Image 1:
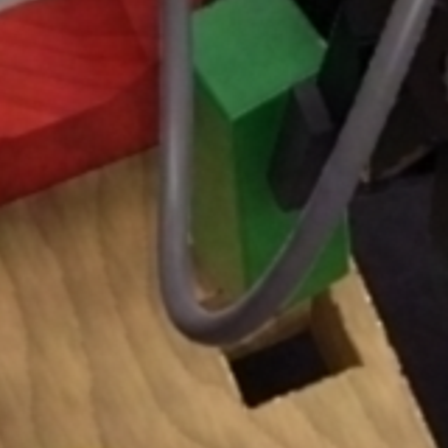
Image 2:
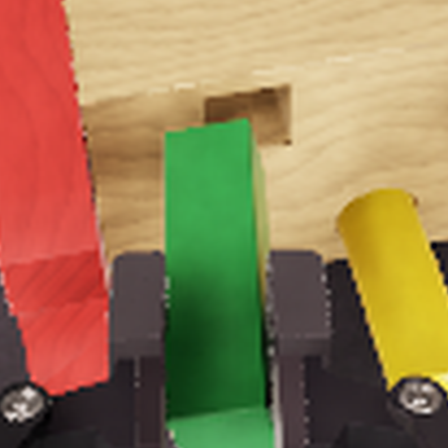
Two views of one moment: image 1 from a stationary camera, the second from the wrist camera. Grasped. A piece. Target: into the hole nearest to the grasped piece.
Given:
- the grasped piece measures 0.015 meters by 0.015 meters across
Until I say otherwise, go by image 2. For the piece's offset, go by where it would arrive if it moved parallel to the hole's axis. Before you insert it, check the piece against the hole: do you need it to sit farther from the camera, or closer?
Farther
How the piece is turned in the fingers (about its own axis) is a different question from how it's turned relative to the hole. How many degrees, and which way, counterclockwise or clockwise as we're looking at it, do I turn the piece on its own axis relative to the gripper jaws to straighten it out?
13 degrees clockwise
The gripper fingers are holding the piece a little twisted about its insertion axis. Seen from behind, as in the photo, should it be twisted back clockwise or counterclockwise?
Clockwise
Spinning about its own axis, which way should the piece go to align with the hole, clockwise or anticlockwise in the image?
It should go clockwise.
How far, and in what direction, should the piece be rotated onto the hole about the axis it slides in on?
10 degrees clockwise
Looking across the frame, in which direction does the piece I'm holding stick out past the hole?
To the left.
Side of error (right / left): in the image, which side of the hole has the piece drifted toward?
Left
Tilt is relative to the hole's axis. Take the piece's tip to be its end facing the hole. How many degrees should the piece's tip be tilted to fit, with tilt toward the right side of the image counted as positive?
-9°
